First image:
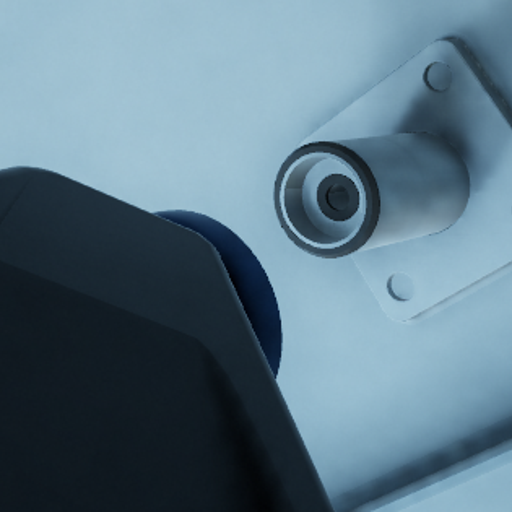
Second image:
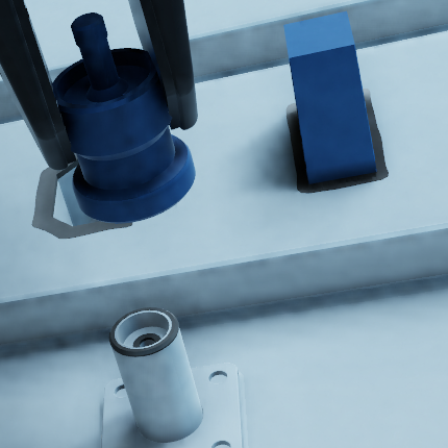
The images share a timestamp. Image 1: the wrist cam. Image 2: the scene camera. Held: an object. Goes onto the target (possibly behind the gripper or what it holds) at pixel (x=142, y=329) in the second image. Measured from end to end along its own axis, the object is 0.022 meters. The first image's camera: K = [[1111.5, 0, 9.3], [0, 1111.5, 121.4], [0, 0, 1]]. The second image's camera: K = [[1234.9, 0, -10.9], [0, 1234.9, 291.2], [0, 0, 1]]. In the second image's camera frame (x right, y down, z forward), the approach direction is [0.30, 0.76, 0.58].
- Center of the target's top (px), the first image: (321, 200)
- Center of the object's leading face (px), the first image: (189, 320)
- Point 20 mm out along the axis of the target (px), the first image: (143, 231)
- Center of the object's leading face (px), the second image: (136, 188)
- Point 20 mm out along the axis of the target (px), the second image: (101, 192)
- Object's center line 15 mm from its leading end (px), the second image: (102, 74)
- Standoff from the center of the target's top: 16 mm
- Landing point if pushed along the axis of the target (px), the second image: (167, 297)
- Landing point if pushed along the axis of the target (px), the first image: (327, 282)

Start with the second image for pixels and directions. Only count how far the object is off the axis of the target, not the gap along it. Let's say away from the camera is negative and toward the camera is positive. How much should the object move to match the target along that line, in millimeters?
+4 mm

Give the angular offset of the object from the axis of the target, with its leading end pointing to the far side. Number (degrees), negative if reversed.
0

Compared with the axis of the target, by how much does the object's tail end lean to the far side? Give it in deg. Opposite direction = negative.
0

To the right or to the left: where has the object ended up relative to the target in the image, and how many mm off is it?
To the right, 4 mm

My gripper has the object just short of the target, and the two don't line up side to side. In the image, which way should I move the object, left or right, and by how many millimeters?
Left, 4 mm

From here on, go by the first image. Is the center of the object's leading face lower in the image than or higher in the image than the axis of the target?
Lower
